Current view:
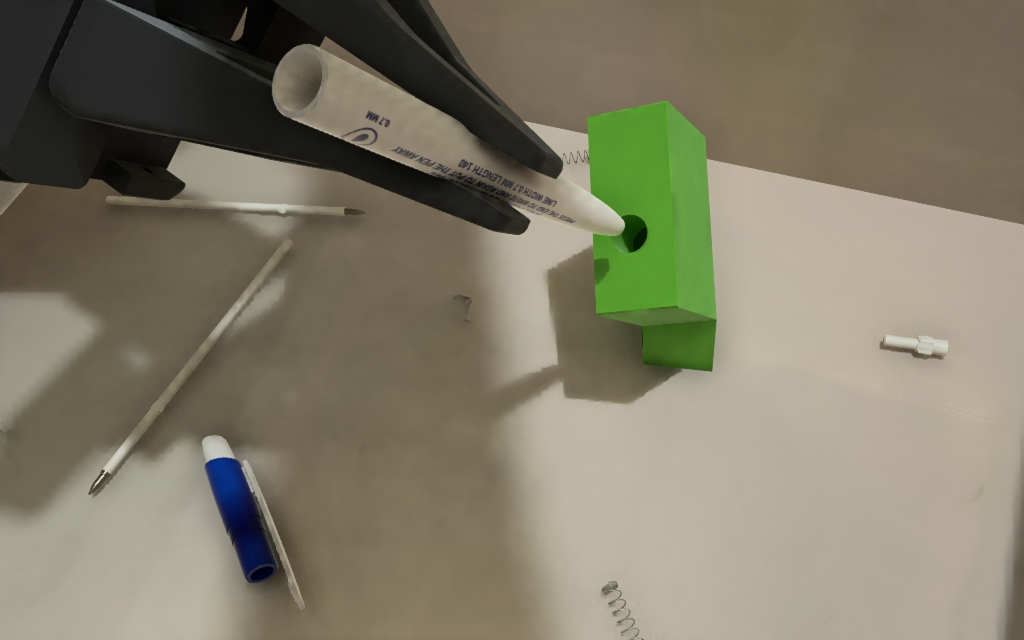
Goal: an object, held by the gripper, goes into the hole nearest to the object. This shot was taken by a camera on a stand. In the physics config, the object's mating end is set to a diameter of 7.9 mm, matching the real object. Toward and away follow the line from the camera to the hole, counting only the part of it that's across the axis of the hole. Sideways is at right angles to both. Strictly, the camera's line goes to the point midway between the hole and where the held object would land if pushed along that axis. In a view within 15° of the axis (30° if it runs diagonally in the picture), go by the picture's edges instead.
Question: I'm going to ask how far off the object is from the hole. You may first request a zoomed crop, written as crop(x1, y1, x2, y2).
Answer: crop(550, 140, 700, 290)
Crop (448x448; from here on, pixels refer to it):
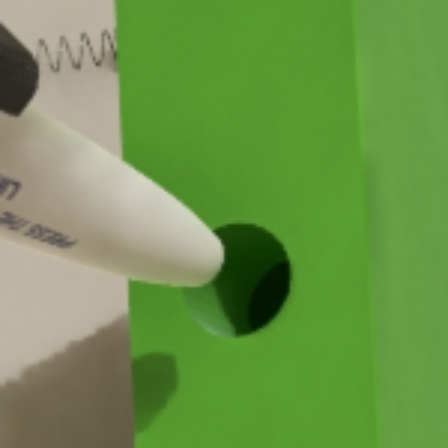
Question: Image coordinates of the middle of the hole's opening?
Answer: [236, 279]
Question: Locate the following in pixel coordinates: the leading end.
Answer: [198, 258]
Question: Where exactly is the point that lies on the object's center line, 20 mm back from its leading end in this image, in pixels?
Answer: [86, 206]
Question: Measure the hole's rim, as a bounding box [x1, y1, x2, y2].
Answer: [182, 222, 291, 337]
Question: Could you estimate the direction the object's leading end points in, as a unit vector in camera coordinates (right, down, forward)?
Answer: [0.51, 0.10, 0.86]
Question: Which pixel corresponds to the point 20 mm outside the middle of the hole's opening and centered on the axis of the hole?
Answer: [145, 235]
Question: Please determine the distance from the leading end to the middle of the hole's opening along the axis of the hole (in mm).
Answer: 13.0
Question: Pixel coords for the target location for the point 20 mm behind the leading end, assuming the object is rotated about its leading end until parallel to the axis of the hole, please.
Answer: [98, 209]
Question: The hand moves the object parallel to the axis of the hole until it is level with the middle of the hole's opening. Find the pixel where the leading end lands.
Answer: [255, 286]
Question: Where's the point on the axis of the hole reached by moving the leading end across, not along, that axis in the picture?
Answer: [178, 251]
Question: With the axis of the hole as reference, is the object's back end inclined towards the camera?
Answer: No
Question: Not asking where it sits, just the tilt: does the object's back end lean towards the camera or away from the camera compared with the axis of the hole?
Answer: Away
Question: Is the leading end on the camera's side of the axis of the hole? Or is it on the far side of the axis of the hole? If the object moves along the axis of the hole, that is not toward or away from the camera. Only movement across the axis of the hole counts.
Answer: Camera's side
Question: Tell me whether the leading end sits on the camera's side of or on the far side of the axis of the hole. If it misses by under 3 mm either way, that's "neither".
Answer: neither
